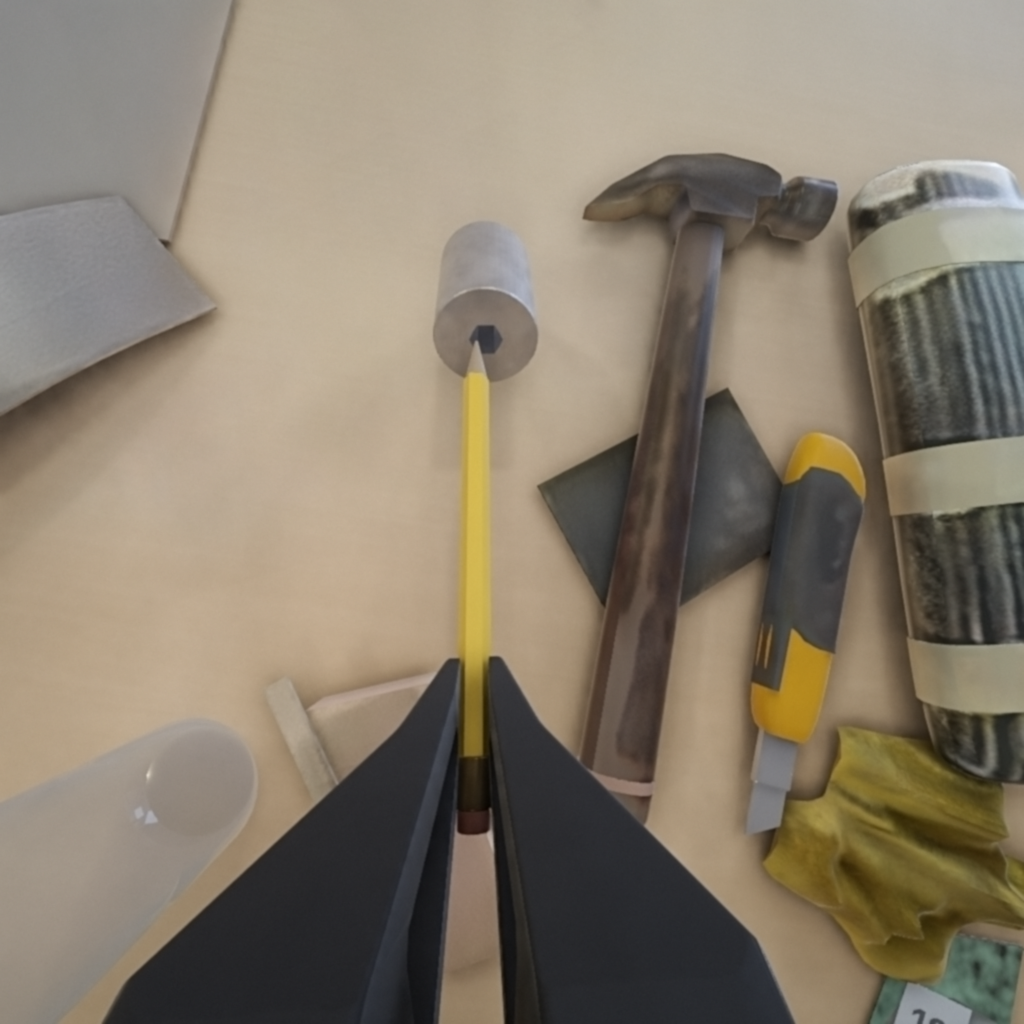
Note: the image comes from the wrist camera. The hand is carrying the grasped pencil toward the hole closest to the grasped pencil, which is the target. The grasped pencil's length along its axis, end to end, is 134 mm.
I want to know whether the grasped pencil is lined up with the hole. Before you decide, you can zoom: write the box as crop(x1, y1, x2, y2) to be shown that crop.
crop(360, 230, 560, 430)
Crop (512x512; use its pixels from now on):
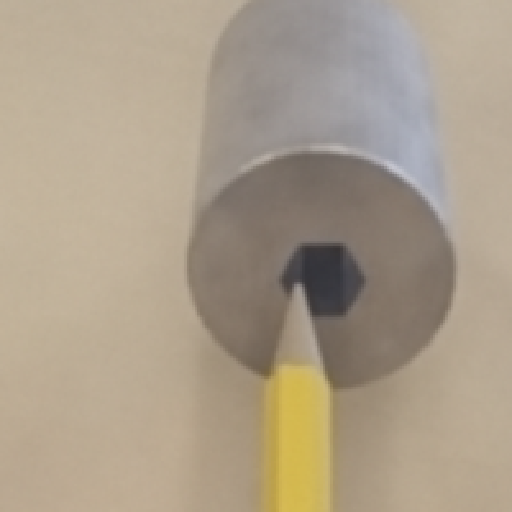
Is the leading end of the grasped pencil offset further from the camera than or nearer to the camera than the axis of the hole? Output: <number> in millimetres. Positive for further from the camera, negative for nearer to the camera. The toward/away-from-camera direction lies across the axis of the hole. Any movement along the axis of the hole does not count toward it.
-7.0
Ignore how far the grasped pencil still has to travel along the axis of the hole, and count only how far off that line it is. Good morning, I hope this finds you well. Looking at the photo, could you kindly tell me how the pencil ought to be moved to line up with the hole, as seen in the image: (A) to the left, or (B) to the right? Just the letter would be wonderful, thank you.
B
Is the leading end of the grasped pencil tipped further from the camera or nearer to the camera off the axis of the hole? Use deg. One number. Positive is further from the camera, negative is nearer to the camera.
-13
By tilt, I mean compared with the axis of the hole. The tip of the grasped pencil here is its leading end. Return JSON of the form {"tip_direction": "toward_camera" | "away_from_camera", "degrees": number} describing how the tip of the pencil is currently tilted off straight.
{"tip_direction": "toward_camera", "degrees": 13}
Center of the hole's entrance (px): (322, 281)
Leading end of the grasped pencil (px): (298, 285)
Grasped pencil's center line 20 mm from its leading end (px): (297, 410)
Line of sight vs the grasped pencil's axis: 45 degrees
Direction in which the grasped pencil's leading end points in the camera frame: [-0.03, -0.91, 0.41]
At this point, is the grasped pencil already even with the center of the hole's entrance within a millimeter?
No
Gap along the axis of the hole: 12.2 mm
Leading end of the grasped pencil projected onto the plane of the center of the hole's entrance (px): (298, 233)
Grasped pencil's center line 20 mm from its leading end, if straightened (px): (296, 382)
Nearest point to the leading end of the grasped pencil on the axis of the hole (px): (323, 333)
